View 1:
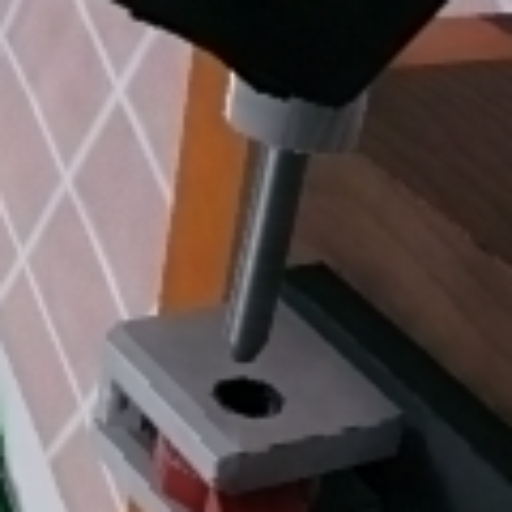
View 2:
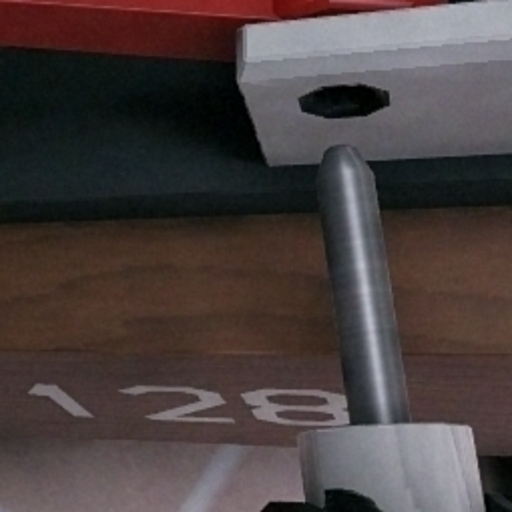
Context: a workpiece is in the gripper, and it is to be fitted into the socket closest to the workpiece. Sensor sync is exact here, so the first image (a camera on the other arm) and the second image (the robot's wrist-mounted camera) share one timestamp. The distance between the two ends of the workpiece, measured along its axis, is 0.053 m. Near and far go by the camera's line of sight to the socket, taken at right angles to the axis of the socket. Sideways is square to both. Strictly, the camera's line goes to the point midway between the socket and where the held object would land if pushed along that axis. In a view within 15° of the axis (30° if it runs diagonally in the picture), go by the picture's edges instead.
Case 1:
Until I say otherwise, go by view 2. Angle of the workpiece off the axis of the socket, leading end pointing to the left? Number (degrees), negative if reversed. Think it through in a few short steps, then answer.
Leading end at (339, 147)
30 mm back along its center line: (387, 474)
If it were straight, that would be at (351, 470)
The difference has a component of 37.0 px to the right
At about 12.74 px/mm, that's 37.0 / 12.74 = 2.9 mm
Its back end leans asin(2.9 / 30) = 6° that way, so its leading end points to the left
Final answer: 6
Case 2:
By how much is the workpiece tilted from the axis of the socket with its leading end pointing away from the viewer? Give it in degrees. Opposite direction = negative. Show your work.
If it were straight, the workpiece would be seen about 68° from end-on
It's seen about 75° from end-on
Its back end leans 75 - 68 = 7° away from the viewer, so its leading end points toward the viewer
Final answer: -7
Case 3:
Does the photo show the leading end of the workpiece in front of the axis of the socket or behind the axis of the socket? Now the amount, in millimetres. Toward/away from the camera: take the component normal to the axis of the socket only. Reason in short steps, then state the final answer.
View 2: leading end at (339, 147), socket at (343, 101)
View 1: leading end at (240, 359), socket at (248, 398)
Let g be the gap along the axis, d the offset away from view 2's camera, and s the offset to the right in view 2
s ≈ -0.5 mm
In view 2 it looks 4.3 mm out along the axis: 0.91 g + 0.41 d = 4.3
In view 1 it looks -1.6 mm across the axis (right is positive): 0.82 d - 0.58 s = -1.6
Solving: g = 5.8 mm, d = -2.3 mm
Final answer: In front, 2.3 mm
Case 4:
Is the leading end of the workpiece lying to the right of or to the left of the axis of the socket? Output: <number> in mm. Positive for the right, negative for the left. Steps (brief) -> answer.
Leading end at (339, 147), socket at (343, 101)
Gap along the axis ≈ 5.7 mm
Pushed straight in, it lands at (337, 91)
Its miss has a component of 5.4 px to the left
Scale that way ≈ 11.37 px/mm
Offset = 5.4 / 11.37 = 0.5 mm
Final answer: -0.5
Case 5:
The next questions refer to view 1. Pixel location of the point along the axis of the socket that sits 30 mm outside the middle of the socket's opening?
(292, 156)
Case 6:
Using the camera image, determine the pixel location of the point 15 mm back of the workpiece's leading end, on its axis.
(268, 232)
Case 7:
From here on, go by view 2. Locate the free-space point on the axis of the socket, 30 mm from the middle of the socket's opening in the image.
(354, 409)
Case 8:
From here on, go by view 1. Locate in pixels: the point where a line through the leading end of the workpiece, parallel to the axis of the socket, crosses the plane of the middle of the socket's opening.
(232, 403)
